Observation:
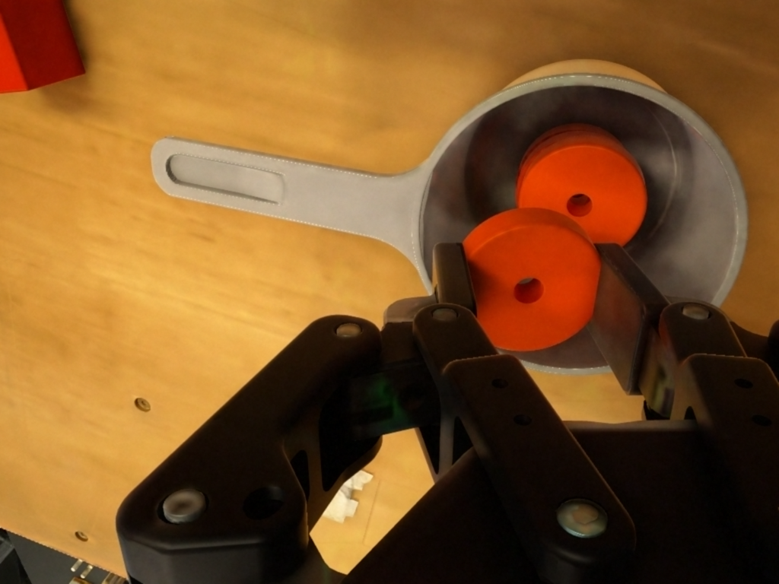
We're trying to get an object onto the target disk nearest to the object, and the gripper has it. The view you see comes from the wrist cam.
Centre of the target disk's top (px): (581, 205)
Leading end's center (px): (523, 271)
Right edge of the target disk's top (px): (646, 212)
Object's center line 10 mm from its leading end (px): (530, 291)
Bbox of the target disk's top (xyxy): [518, 144, 647, 260]
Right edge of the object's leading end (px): (594, 271)
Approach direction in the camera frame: [0.26, -0.46, 0.85]
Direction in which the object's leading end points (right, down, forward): [0.00, -0.52, 0.85]
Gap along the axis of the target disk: 38.1 mm
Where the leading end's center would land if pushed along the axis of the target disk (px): (535, 217)
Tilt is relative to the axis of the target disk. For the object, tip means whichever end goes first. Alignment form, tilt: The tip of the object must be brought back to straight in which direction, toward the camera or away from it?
The tip must be brought back 2° away from the camera.
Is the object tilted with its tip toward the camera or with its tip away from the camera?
It's tilted 2° with its tip toward the camera.
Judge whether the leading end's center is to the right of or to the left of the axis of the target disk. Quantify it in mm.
Left, 12.9 mm
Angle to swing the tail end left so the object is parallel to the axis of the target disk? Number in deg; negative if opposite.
15
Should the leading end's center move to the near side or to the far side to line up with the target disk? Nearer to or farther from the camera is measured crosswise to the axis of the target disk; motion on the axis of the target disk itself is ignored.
Near side
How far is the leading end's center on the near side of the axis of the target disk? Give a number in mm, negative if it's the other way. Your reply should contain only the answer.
-5.4
